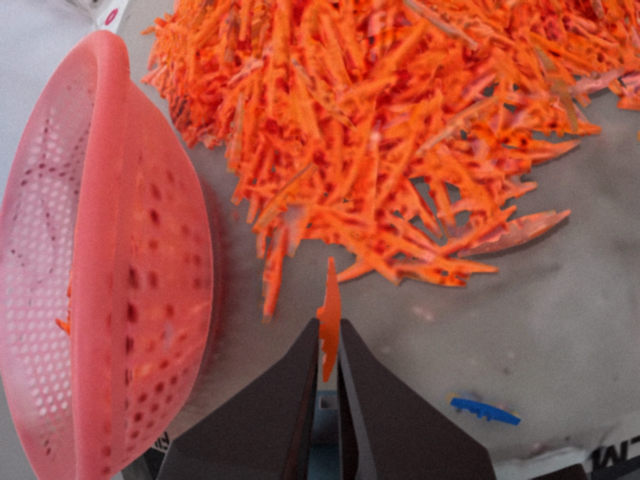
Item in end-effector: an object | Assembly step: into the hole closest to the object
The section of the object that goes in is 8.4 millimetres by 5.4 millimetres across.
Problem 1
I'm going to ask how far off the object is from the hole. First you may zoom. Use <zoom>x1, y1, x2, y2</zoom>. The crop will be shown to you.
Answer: <zoom>280, 290, 410, 420</zoom>
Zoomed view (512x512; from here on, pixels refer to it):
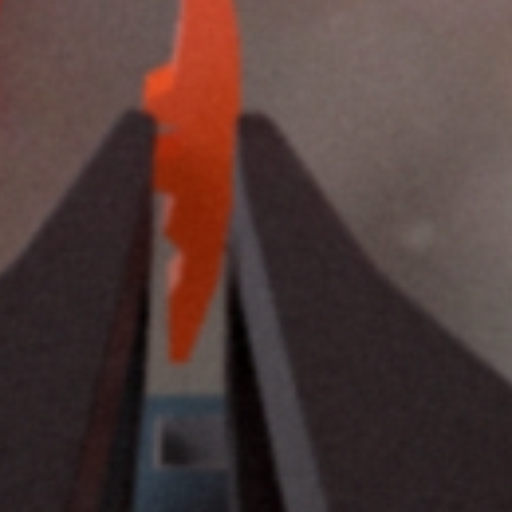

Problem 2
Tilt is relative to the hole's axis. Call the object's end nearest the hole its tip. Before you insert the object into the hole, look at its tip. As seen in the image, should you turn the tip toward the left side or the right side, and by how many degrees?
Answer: The right side, 4 degrees

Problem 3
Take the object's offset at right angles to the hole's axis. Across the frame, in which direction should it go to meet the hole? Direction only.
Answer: right

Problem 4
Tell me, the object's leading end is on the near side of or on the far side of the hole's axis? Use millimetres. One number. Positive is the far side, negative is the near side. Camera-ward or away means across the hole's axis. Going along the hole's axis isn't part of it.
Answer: 0.0

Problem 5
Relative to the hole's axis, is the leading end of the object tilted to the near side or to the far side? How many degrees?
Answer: 0°

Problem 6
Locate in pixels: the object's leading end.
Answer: (179,347)

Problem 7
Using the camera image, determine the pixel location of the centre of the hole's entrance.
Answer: (212,441)

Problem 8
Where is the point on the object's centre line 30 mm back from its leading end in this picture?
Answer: (199,75)

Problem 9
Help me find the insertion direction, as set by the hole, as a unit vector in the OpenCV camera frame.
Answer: [0.02, 0.98, 0.21]

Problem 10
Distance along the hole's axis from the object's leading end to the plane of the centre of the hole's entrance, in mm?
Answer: 12.6 mm

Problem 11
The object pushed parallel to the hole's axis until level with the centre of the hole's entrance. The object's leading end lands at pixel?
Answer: (181,442)

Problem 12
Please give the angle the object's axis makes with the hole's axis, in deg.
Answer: 4°

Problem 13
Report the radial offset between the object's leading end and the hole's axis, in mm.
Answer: 3.2 mm
